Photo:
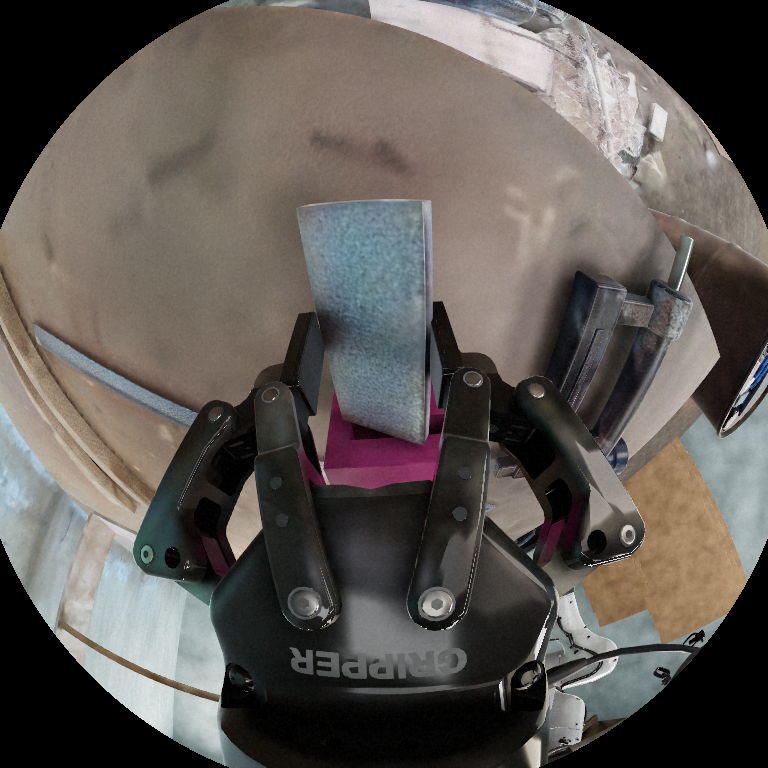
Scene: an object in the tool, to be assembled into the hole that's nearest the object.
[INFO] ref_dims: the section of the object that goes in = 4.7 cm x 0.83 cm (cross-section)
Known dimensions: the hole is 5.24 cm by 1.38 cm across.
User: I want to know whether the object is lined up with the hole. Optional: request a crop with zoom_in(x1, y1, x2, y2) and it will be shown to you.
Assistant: zoom_in(170, 150, 600, 580)
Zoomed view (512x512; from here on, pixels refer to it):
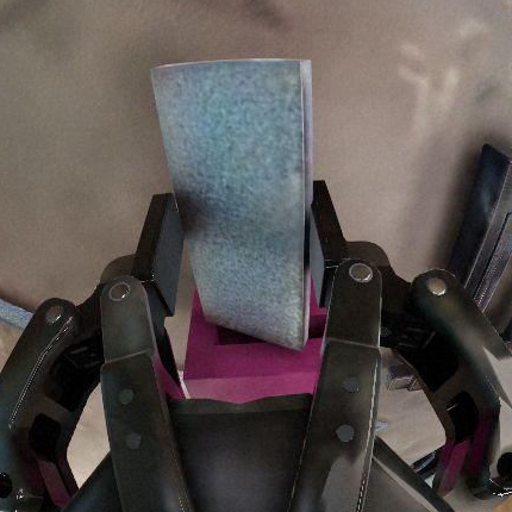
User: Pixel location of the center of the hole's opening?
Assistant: (273, 329)
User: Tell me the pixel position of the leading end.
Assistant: (255, 329)
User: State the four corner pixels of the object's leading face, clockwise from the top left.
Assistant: (214, 309), (308, 338), (301, 352), (205, 321)
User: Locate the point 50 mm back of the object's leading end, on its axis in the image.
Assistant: (244, 234)
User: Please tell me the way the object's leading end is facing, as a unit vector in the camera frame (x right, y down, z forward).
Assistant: [0.07, 0.76, 0.65]
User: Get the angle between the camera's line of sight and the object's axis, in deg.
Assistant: 41 degrees
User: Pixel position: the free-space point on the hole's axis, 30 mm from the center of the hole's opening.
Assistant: (270, 278)
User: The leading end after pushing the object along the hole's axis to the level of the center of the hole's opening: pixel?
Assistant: (255, 331)
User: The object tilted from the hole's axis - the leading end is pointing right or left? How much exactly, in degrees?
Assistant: 0 degrees
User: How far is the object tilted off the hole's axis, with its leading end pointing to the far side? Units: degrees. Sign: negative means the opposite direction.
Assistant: 0
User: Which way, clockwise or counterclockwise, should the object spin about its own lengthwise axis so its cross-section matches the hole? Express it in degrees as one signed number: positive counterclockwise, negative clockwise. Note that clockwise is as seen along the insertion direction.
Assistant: 27
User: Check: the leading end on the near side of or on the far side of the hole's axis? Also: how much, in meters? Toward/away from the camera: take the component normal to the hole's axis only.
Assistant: near side, 0.0001 m
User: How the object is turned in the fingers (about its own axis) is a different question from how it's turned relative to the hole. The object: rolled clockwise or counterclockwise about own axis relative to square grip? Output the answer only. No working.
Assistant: clockwise
